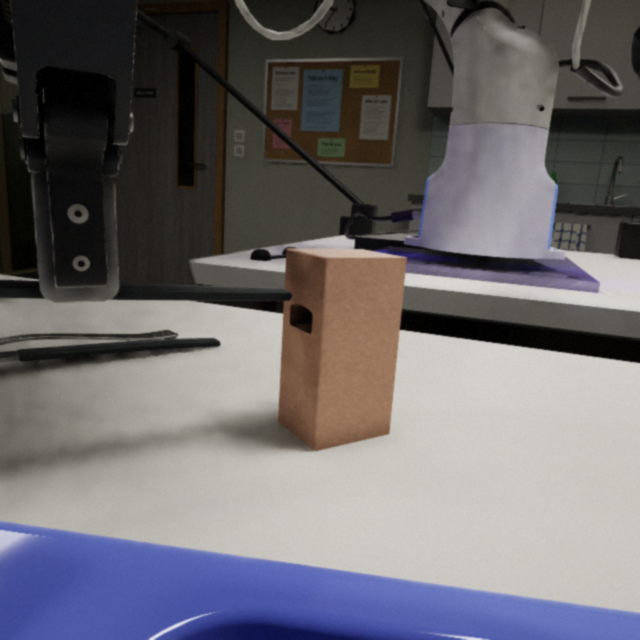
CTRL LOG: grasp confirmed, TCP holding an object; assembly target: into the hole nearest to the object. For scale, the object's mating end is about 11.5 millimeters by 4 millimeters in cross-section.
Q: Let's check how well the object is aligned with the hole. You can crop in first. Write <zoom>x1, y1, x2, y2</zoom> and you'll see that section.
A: <zoom>170, 210, 330, 370</zoom>
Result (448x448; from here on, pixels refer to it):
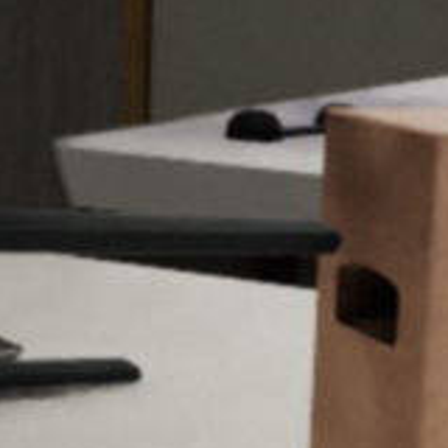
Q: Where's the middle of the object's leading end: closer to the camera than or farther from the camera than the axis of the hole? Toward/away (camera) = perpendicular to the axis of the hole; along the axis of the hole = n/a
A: farther
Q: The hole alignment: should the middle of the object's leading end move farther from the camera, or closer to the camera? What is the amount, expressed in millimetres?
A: 1.3 mm closer
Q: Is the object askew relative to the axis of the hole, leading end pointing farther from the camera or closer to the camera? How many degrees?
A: 3 degrees closer
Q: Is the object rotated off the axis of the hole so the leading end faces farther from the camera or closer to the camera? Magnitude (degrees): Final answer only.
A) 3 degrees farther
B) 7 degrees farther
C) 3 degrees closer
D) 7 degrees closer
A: C
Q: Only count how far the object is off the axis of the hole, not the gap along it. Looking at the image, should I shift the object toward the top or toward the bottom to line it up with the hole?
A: Shift it toward the bottom of the image.
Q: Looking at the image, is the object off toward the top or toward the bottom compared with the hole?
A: It's off toward the top of the image.
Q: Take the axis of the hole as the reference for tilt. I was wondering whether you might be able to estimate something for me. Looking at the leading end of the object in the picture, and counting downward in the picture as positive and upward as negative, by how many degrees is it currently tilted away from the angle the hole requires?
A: +4°
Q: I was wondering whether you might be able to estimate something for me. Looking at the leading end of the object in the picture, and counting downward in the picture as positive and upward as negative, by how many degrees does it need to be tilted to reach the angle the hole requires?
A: -4°
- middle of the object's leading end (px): (330, 235)
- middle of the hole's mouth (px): (366, 300)
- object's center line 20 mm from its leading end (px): (194, 232)
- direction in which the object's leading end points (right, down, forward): [0.88, 0.00, 0.48]
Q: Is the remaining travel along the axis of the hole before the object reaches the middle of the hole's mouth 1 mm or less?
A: no
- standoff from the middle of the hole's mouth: 4.3 mm
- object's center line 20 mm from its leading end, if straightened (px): (197, 241)
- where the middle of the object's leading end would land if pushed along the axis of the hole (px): (357, 233)
